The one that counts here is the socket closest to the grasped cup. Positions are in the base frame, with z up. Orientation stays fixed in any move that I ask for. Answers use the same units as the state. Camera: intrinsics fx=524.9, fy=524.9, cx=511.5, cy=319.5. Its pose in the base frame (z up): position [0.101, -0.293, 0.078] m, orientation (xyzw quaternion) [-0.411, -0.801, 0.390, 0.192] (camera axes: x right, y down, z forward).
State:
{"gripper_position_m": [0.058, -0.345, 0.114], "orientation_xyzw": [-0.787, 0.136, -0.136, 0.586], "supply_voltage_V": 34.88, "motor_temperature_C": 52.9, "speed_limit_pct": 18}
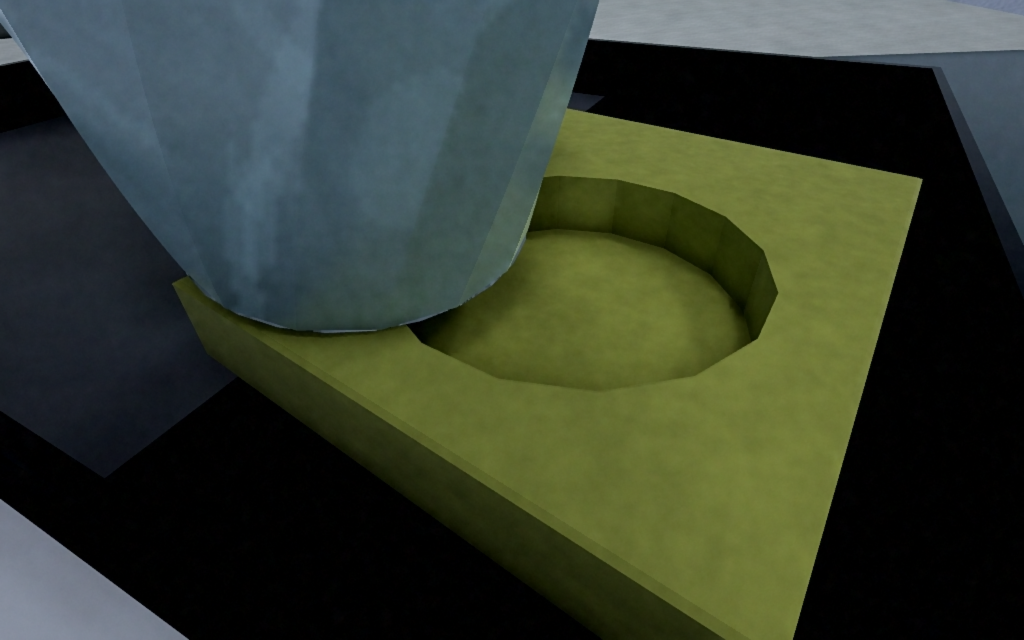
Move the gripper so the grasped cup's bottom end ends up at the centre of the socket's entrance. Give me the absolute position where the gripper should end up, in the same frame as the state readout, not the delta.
[0.042, -0.311, 0.109]

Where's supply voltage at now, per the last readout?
34.88 V

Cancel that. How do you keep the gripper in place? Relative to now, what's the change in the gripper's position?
[0.000, 0.000, 0.000]
